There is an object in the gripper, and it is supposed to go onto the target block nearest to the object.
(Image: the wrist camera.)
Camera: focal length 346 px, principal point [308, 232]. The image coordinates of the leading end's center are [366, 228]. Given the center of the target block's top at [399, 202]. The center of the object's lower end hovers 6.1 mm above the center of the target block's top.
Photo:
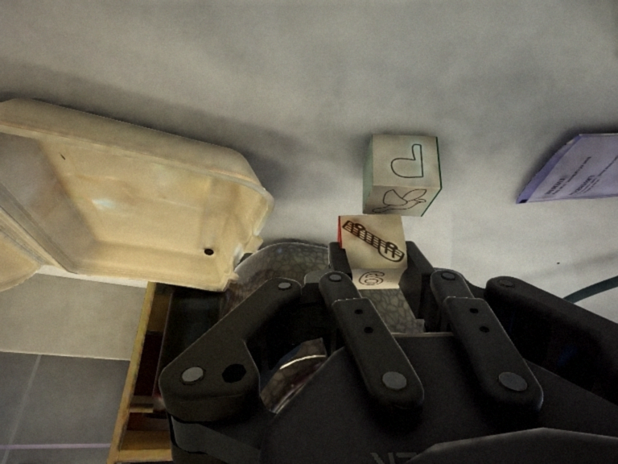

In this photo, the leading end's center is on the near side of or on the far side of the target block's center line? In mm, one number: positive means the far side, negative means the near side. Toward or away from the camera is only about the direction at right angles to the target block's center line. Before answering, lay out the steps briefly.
Leading end at [366, 228], target block at [399, 202]
Gap along the axis ≈ 6.1 mm
Pushed straight on, it lands at [366, 217]
Its miss has a component of 13.7 px to the far side
Scale that way ≈ 0.88 px/mm
Offset = 13.7 / 0.88 = 15.6 mm
Answer: 15.6
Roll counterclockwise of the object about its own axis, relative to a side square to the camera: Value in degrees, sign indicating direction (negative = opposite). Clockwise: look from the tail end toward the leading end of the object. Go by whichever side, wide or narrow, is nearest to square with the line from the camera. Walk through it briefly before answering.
Across its leading end, its midline runs from [337, 229] to [396, 227]
Square to the camera, that would run from [337, 230] to [396, 225]
So it's rolled about 7° clockwise
Answer: -7
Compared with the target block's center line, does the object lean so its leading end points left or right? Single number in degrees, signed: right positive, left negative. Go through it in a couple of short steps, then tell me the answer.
Leading end at [366, 228]
20 mm back along its center line: [370, 263]
If it were straight, that would be at [367, 264]
The difference has a component of 2.8 px right
At about 2.01 px/mm, that's 2.8 / 2.01 = 1.4 mm
Its tail end leans asin(1.4 / 20) = 4° that way, so its leading end points left
Answer: -4
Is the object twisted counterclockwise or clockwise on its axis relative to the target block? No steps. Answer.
Counterclockwise
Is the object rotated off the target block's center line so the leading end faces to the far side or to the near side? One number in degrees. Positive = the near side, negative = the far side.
-4
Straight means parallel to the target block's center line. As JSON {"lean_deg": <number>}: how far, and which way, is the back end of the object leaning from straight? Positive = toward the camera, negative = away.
{"lean_deg": 4}
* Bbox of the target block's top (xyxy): [362, 184, 442, 217]
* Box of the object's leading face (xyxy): [337, 212, 400, 241]
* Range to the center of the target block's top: 17.5 cm
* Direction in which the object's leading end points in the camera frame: [0.00, -0.88, 0.47]
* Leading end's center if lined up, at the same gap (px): [399, 213]
